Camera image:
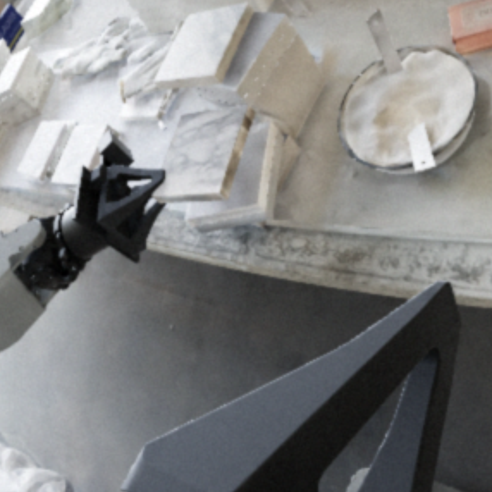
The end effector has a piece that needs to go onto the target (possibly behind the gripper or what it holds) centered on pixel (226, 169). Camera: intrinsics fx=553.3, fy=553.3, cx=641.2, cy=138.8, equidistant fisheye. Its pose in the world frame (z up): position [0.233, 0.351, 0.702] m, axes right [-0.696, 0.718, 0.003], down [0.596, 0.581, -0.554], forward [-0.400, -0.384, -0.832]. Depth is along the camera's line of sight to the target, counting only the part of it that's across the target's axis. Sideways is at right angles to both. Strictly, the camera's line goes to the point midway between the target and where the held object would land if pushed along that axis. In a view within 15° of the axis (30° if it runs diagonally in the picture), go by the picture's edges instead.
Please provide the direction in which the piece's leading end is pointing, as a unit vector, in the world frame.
[0.00, 0.02, -1.00]

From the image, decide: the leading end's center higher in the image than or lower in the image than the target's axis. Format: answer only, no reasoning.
lower

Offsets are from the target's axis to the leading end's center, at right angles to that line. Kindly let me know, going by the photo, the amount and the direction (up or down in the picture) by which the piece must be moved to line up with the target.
Up, 6.1 mm

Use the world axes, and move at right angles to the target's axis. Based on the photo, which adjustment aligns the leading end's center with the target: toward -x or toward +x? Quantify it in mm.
-x, 7.4 mm

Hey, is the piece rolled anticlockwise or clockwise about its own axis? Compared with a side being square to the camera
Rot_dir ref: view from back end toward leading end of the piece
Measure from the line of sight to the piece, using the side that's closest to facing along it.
anticlockwise

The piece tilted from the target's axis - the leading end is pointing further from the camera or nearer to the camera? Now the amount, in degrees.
nearer, 1°

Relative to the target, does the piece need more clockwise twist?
No.

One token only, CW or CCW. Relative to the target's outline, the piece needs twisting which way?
CCW

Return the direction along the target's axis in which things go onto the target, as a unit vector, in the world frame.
[0.00, 0.00, -1.00]

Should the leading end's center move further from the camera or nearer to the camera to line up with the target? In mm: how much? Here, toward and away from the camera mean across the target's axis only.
Hard to tell from this view: somewhere between 9.0 mm nearer and 3.0 mm further. A closer look or another angle would help.
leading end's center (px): (206, 158)
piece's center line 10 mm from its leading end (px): (200, 152)
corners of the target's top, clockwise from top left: (199, 140), (270, 120), (259, 203), (184, 220)
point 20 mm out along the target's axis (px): (215, 159)
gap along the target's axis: 26.8 mm
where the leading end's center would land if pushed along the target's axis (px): (220, 172)
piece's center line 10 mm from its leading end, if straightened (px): (200, 152)
